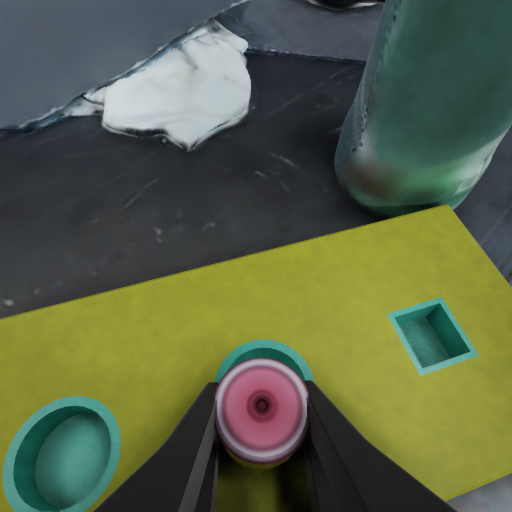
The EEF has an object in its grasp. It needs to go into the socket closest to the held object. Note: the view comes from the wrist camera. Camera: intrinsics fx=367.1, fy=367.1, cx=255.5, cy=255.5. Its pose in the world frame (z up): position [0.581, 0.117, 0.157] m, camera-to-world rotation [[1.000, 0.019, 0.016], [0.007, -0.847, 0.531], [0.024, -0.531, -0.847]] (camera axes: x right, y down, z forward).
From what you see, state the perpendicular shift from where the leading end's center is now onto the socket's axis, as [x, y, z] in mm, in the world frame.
[1.4, 9.3, 0.0]

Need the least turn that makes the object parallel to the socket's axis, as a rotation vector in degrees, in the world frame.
[1, 1, 0]

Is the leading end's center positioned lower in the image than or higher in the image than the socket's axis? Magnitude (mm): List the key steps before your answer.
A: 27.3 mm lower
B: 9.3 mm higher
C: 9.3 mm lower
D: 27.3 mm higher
Leading end at [260, 419], socket at [264, 388]
Gap along the axis ≈ 2.4 mm
Pushed straight in, it lands at [260, 420]
Its miss has a component of 32.1 px down in the image
Scale that way ≈ 3.44 px/mm
Offset = 32.1 / 3.44 = 9.3 mm
So: C

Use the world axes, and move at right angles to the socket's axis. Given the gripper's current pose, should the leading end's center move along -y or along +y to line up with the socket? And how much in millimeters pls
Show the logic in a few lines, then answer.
Move right ≈ 1.5 mm, along [1.00, 0.01, 0.00]
Move down in the image ≈ -9.3 mm, along [0.01, -1.00, 0.00]
y: 1.5 × 0.01 + -9.3 × -1.0 = 9.3 mm
So: +y, 9.3 mm

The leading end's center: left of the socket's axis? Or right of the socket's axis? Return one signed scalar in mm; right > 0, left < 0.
-1.5

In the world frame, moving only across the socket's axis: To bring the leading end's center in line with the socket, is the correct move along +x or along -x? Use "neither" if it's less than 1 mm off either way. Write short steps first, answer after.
Move right ≈ 1.5 mm, along [1.00, 0.01, 0.00]
Move down in the image ≈ -9.3 mm, along [0.01, -1.00, 0.00]
x: 1.5 × 1.0 + -9.3 × 0.01 = 1.4 mm
So: +x

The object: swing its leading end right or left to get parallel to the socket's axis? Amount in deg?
left, 1°

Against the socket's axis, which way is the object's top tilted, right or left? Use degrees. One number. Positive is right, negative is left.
-1

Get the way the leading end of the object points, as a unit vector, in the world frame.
[0.01, -0.02, -1.00]

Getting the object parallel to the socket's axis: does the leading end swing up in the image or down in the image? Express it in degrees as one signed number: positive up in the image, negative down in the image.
1
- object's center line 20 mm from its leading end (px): [262, 405]
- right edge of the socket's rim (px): [306, 389]
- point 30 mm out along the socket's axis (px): [270, 361]
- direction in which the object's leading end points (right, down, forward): [-0.01, 0.55, 0.84]
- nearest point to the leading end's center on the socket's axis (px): [265, 387]
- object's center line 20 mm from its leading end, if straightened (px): [263, 407]
